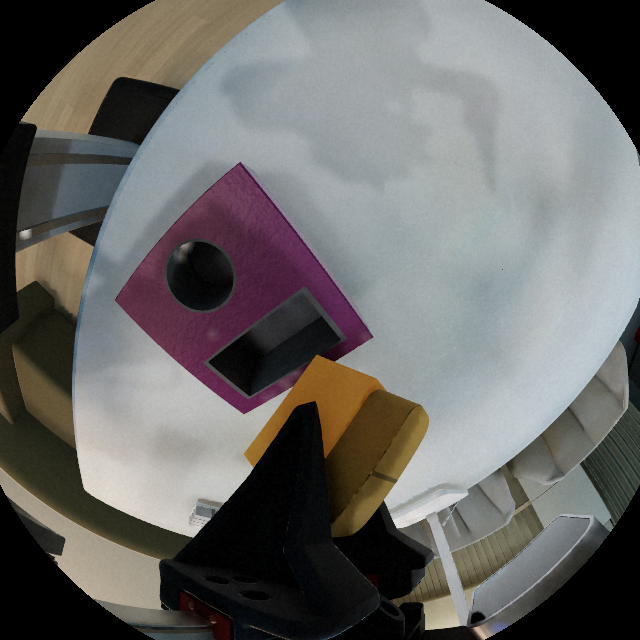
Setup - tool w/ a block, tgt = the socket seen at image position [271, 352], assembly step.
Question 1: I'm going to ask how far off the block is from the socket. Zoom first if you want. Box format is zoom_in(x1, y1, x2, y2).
zoom_in(160, 260, 480, 580)
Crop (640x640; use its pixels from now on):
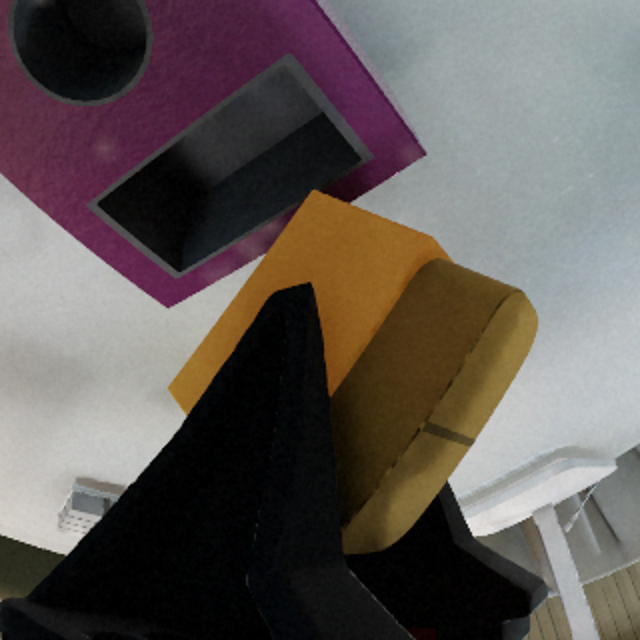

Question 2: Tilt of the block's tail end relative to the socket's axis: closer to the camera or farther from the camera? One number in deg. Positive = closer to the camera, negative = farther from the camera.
20

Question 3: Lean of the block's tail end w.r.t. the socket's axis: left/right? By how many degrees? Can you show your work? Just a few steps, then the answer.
Leading end at x=277, y=315
50 mm back along its center line: x=424, y=418
If it were straight, that would be at x=293, y=499
The difference has a component of 129.4 px right
At about 5.1 px/mm, that's 129.4 / 5.1 = 25.4 mm
Its tail end leans asin(25.4 / 50) = 31° that way, so its leading end points left
=> right, 31°

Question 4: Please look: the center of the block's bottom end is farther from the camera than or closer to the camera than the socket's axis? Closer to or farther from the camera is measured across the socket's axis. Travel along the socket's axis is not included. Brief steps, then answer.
Leading end at x=277, y=315, socket at x=222, y=184
Gap along the axis ≈ 20.6 mm
Pushed straight in, it lands at x=274, y=259
Its miss has a component of 74.9 px farther from the camera
Scale that way ≈ 2.78 px/mm
Offset = 74.9 / 2.78 = 26.9 mm
=> farther

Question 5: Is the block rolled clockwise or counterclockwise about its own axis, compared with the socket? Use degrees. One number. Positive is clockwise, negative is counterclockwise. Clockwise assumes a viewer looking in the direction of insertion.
-1

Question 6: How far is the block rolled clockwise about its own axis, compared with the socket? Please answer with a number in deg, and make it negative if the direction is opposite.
-1

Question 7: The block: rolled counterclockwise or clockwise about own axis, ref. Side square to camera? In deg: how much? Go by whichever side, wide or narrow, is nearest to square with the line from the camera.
counterclockwise, 4°

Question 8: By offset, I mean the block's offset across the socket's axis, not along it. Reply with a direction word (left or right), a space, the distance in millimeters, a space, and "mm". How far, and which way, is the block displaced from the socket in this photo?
right 13.9 mm

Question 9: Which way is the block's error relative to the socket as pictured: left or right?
Right

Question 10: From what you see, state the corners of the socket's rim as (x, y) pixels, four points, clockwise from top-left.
x=95, y=204, x=283, y=63, x=362, y=159, x=179, y=273

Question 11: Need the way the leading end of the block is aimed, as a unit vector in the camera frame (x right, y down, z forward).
[-0.62, -0.14, 0.77]
